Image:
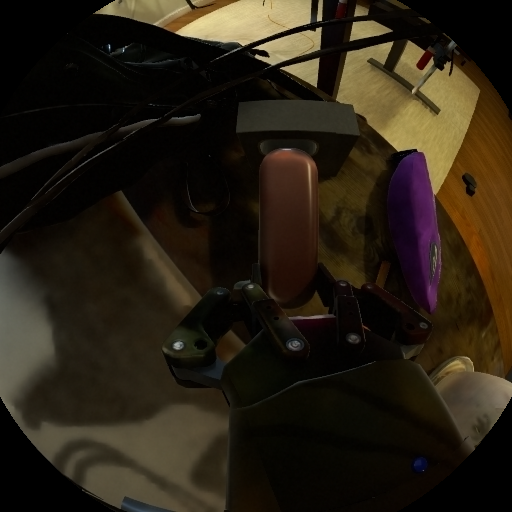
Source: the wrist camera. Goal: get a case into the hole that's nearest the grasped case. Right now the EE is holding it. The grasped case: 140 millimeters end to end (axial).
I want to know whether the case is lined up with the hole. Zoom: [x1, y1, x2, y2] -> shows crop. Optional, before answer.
[120, 50, 430, 360]
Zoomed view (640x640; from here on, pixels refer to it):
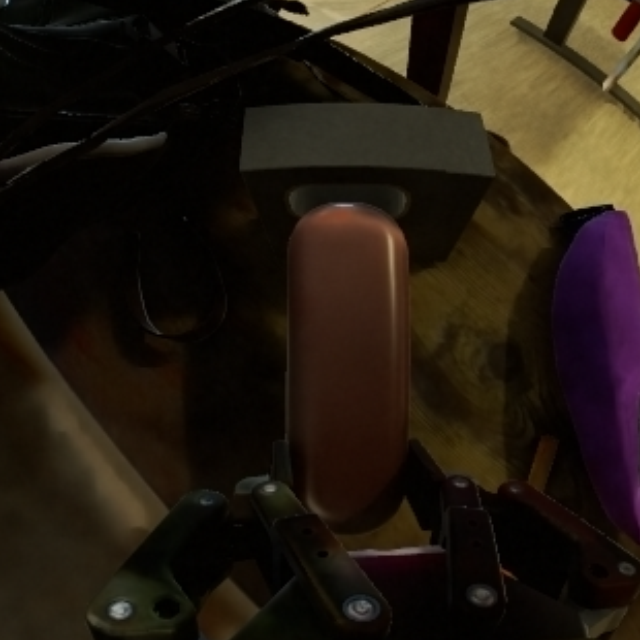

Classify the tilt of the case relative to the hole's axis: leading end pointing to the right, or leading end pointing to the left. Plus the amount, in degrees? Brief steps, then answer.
Leading end at [346, 208]
50 mm back along its center line: [348, 319]
If it were straight, that would be at [348, 316]
The difference has a component of 0.6 px to the right
At about 2.46 px/mm, that's 0.6 / 2.46 = 0.2 mm
Its tail end leans asin(0.2 / 50) = 0° that way
So: 0 deg

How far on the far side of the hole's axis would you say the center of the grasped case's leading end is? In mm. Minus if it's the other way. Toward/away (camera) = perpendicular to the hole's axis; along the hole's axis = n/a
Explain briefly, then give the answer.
Leading end at [346, 208], hole at [347, 203]
Gap along the axis ≈ 11.0 mm
Pushed straight in, it lands at [346, 187]
Its miss has a component of 15.6 px nearer to the camera
Scale that way ≈ 1.11 px/mm
Offset = 15.6 / 1.11 = 14.1 mm
So: -14.1

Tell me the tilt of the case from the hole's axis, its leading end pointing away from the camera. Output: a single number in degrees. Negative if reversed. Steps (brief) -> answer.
If it were straight, the case would be seen about 60° from end-on
It's seen about 65° from end-on
Its tail end leans 65 - 60 = 5° further from the camera, so its leading end points nearer to the camera
So: -5

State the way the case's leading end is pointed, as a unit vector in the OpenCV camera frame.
[0.01, -1.00, -0.10]

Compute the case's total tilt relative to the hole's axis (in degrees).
6 deg

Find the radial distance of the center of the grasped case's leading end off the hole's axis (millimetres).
14.0 mm
